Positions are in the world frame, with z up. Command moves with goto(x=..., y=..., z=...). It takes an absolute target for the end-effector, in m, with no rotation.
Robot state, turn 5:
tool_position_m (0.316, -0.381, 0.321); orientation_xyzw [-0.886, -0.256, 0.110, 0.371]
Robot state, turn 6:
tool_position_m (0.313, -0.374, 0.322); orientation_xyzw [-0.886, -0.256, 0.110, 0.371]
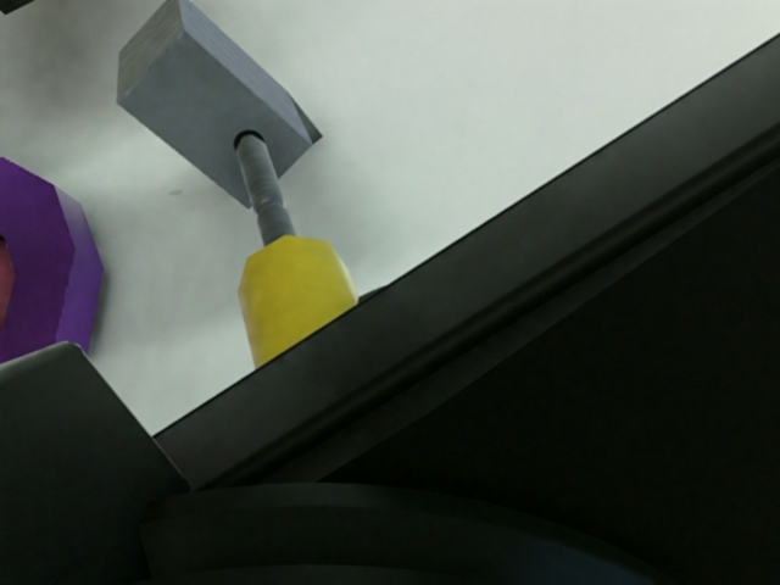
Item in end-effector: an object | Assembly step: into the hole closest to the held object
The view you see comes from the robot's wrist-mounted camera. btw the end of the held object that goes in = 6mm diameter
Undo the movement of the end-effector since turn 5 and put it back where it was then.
goto(x=0.316, y=-0.381, z=0.321)
